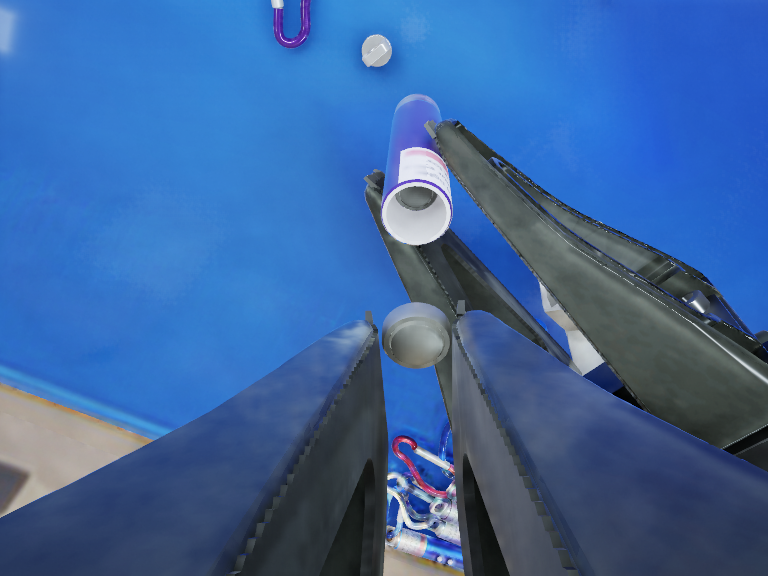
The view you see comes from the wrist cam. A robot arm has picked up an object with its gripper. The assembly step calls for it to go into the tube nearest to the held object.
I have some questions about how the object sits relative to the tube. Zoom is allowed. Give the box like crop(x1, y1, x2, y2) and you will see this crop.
crop(280, 110, 570, 400)
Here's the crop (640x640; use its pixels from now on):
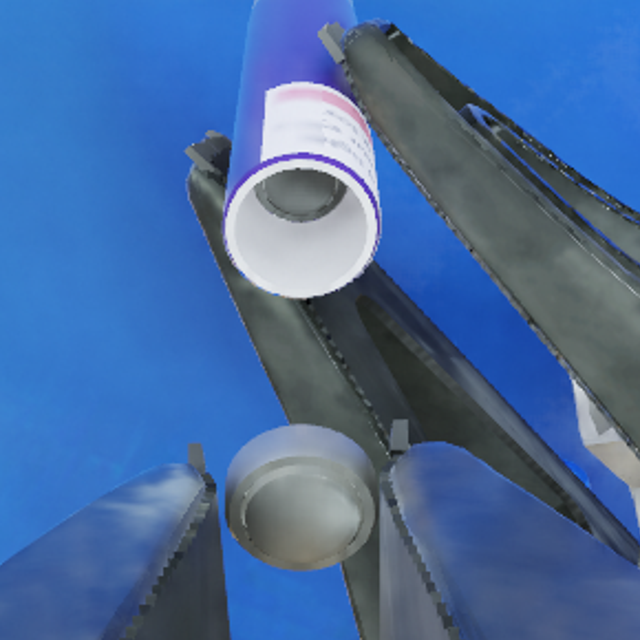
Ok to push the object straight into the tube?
Yes. It's lined up and straight, so slide it straight in.
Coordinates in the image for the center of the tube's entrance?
[300, 229]
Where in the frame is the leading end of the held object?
[300, 483]
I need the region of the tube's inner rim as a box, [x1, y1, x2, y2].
[234, 167, 367, 289]
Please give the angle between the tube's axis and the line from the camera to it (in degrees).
24.1
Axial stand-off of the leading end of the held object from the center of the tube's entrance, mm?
35.2 mm
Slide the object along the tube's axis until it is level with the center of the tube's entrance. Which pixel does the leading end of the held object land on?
[296, 233]
